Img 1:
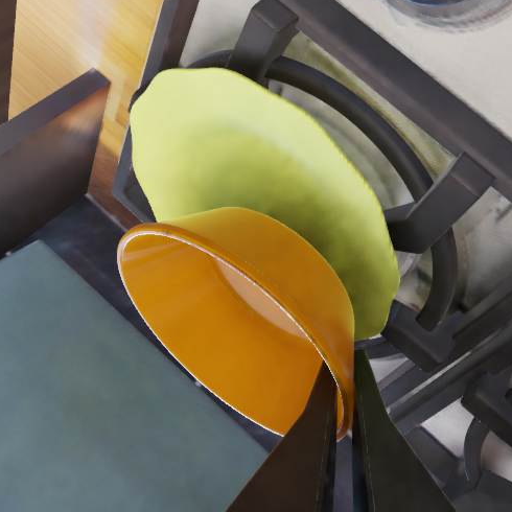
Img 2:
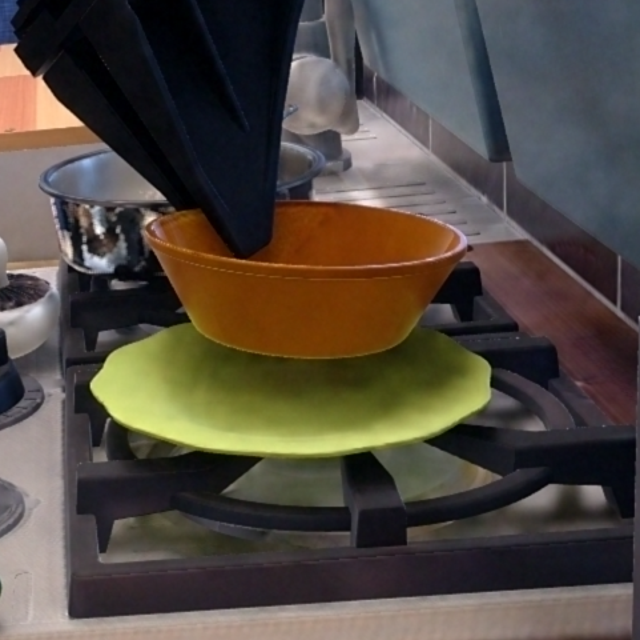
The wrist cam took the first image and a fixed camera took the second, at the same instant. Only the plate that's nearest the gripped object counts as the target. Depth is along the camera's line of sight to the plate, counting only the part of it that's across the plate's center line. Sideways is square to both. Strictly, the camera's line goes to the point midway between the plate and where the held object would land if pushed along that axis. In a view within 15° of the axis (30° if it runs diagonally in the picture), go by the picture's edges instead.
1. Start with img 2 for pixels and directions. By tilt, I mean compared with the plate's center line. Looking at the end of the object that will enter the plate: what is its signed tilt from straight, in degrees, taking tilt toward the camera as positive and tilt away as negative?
4°

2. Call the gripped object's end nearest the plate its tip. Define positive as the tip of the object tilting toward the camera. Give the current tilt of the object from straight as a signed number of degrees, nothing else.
4

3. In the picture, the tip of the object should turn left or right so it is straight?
right

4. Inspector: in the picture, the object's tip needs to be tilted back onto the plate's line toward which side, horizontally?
Right

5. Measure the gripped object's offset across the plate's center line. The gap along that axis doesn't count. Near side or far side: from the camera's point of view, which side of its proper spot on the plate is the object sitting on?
Far side

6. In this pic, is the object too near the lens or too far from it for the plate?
Too far
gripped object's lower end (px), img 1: [278, 275]
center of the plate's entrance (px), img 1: [247, 220]
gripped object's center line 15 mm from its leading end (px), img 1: [248, 311]
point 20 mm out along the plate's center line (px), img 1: [205, 259]
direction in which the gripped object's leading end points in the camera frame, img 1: [0.58, -0.61, 0.54]
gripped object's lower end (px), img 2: [298, 331]
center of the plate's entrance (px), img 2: [304, 379]
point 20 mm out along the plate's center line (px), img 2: [300, 302]
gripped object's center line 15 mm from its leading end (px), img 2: [301, 274]
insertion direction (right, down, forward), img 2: [0.10, 0.97, 0.23]
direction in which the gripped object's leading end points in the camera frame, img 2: [0.00, 0.98, 0.19]
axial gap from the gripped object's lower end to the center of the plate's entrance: 0.63 cm
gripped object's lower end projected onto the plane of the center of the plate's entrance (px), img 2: [300, 354]
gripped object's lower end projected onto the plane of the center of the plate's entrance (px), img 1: [291, 262]

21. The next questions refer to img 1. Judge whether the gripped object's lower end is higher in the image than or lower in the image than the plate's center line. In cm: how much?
1.82 cm lower

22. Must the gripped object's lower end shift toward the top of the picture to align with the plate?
yes
